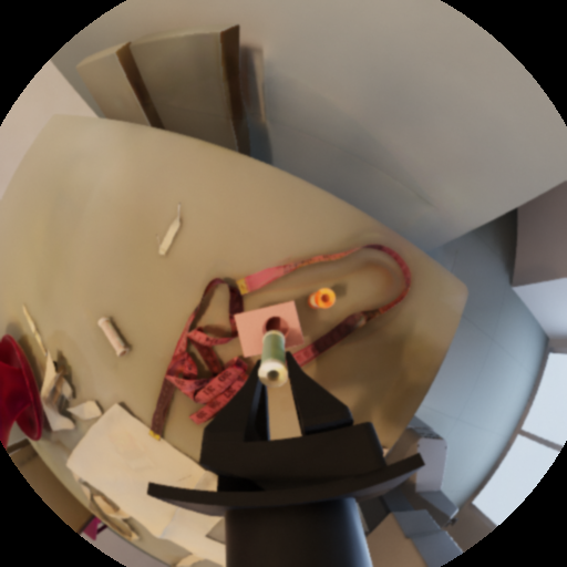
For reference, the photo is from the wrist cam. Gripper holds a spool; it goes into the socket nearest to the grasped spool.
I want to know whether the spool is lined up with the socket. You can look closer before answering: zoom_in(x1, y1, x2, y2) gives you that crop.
zoom_in(220, 290, 340, 410)
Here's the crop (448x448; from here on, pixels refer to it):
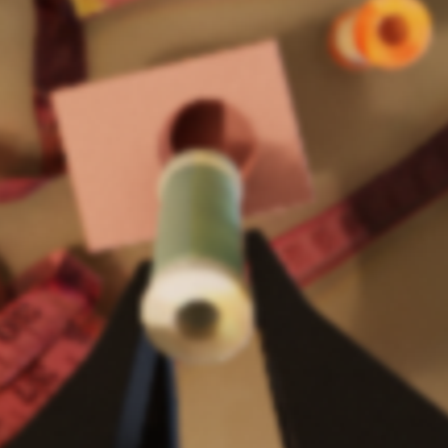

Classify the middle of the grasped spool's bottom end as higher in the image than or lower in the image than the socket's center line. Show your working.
Leading end at (200, 185), socket at (206, 147)
Gap along the axis ≈ 12.8 mm
Pushed straight in, it lands at (203, 179)
Its miss has a component of 31.5 px down in the image
Scale that way ≈ 4.22 px/mm
Offset = 31.5 / 4.22 = 7.5 mm
So: lower

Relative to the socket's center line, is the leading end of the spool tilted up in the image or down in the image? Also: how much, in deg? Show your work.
Leading end at (200, 185)
50 mm back along its center line: (198, 300)
If it were straight, that would be at (184, 223)
The difference has a component of 79.0 px down in the image
At about 5.94 px/mm, that's 79.0 / 5.94 = 13.3 mm
Its back end leans asin(13.3 / 50) = 15° that way, so its leading end points up in the image
So: 15° up

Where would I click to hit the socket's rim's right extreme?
(257, 147)

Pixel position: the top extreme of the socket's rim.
(206, 98)

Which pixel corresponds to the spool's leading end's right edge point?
(241, 185)

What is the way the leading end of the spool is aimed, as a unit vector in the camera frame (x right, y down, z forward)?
[-0.03, -0.14, 0.99]

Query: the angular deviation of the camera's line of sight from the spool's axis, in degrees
22

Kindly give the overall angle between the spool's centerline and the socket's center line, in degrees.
16
